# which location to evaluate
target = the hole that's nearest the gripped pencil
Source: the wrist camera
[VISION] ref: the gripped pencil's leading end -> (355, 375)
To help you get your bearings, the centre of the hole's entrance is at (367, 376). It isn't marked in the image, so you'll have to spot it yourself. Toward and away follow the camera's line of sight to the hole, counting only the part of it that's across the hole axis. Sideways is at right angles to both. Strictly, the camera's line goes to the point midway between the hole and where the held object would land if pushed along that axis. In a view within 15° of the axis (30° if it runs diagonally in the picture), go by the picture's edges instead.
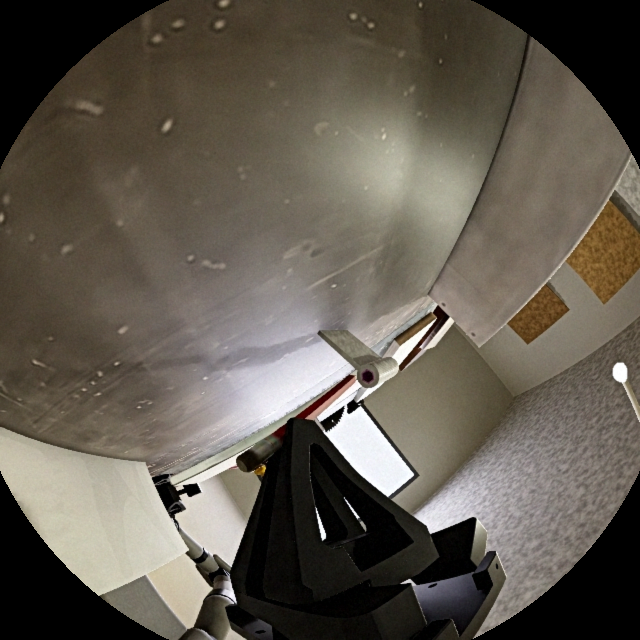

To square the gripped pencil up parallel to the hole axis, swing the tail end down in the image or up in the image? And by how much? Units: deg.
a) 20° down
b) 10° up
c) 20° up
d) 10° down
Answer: b
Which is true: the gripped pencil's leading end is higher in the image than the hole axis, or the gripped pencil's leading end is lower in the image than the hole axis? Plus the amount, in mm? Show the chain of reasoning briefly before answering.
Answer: Leading end at (355, 375), hole at (367, 376)
Gap along the axis ≈ 19.8 mm
Pushed straight in, it lands at (366, 371)
Its miss has a component of 5.1 px up in the image
Scale that way ≈ 1.18 px/mm
Offset = 5.1 / 1.18 = 4.3 mm
Answer: 4.3 mm higher
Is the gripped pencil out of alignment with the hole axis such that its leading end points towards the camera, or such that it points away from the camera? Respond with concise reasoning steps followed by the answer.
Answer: Leading end at (355, 375)
50 mm back along its center line: (325, 400)
If it were straight, that would be at (316, 389)
The difference has a component of 4.0 px towards the camera
At about 1.31 px/mm, that's 4.0 / 1.31 = 3.1 mm
Its tail end leans asin(3.1 / 50) = 4° that way, so its leading end points away from the camera
Answer: Away
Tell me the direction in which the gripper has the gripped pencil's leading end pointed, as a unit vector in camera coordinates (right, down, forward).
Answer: [0.47, -0.11, 0.87]
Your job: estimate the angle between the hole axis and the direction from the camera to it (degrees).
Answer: 27
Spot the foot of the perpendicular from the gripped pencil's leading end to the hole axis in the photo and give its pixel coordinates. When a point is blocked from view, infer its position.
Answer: (356, 380)
